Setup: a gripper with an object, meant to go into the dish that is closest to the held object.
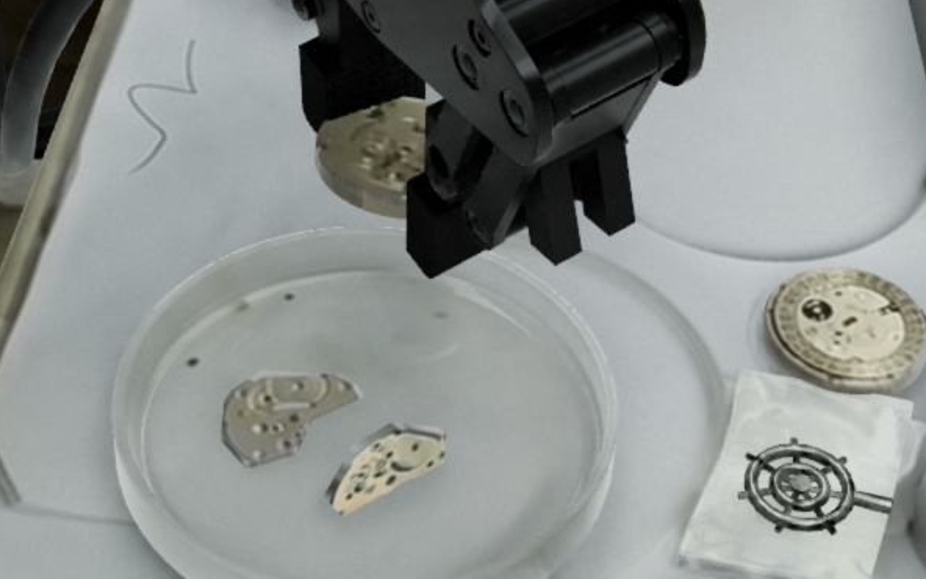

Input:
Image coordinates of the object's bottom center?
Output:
(402, 162)
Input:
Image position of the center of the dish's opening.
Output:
(366, 394)
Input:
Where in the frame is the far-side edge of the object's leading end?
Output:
(403, 110)
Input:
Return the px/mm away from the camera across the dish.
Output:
4.8
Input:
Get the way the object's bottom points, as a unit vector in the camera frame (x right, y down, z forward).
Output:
[-0.13, 0.75, 0.65]
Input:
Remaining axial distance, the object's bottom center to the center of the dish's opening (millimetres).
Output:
25 mm
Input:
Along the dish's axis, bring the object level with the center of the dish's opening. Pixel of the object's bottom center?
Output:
(397, 281)
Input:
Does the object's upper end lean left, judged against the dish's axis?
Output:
No
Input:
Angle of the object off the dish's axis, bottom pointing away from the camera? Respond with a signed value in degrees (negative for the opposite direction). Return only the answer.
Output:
-3
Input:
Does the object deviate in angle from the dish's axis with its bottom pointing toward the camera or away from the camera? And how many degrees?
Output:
Toward, 3°
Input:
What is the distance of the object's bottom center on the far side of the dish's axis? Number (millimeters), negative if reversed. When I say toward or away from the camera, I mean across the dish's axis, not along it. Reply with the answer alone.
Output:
25
